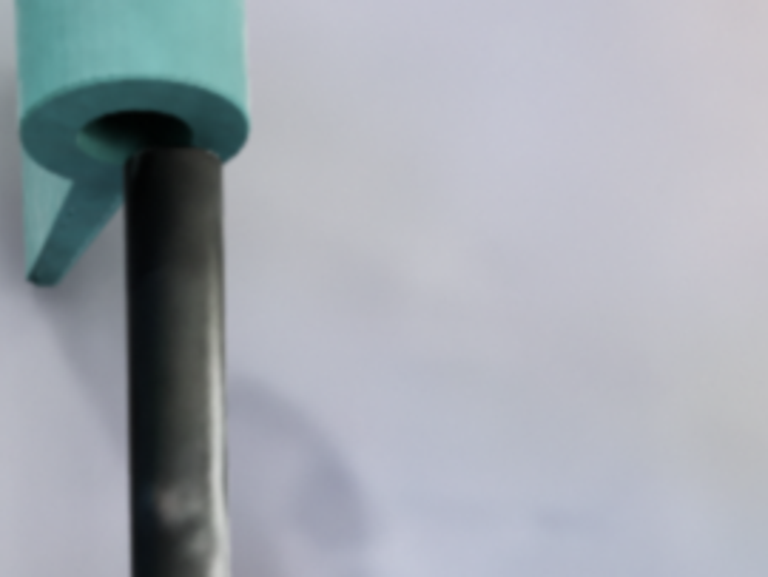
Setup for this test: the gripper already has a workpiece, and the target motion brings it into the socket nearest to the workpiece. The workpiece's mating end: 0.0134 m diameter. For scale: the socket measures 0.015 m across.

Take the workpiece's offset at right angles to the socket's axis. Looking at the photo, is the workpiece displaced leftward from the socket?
No
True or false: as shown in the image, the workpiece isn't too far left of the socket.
True
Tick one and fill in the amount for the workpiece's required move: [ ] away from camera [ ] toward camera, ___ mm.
Toward camera, 3.9 mm
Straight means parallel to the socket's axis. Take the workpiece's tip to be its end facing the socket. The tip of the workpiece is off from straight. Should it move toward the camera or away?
away
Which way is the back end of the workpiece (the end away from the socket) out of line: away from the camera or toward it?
Away from the camera
